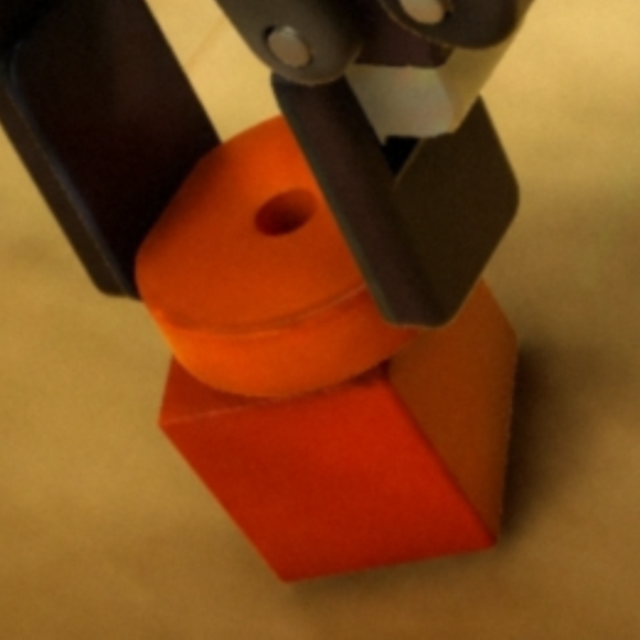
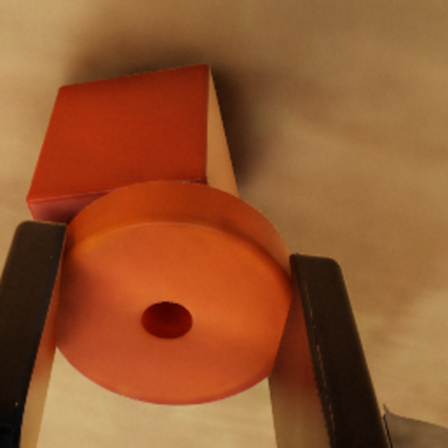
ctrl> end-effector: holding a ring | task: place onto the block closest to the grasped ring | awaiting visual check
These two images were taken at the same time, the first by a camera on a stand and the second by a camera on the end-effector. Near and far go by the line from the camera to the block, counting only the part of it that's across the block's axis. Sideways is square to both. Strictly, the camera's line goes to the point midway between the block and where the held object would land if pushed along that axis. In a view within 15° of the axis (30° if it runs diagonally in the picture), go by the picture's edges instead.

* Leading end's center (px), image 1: [322, 276]
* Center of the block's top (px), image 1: [286, 288]
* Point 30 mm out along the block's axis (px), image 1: [167, 111]
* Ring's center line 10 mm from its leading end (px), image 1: [288, 212]
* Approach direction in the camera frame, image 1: [0.35, 0.66, 0.67]
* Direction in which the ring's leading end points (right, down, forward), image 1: [0.31, 0.72, 0.62]
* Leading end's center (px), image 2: [171, 276]
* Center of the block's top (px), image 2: [137, 267]
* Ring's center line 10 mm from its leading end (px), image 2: [170, 322]
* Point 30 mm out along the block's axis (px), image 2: [120, 435]
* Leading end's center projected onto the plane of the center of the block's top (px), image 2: [172, 267]
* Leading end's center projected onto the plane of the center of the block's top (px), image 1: [328, 285]

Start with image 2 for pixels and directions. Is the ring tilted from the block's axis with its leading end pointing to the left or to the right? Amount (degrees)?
1° left

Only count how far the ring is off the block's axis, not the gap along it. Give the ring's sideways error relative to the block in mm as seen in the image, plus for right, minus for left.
+5.4 mm

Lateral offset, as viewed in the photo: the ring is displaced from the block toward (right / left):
Right

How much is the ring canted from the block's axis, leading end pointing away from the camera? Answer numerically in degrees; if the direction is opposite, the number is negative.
5

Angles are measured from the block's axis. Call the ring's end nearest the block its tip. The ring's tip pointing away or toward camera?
away

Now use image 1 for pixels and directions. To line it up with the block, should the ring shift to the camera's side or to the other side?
the other side

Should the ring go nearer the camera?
No

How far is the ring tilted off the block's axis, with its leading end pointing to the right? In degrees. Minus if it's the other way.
-4

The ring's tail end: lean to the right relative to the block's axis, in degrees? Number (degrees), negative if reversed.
4

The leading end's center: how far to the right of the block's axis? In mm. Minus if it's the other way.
4.1

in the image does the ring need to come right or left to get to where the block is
left
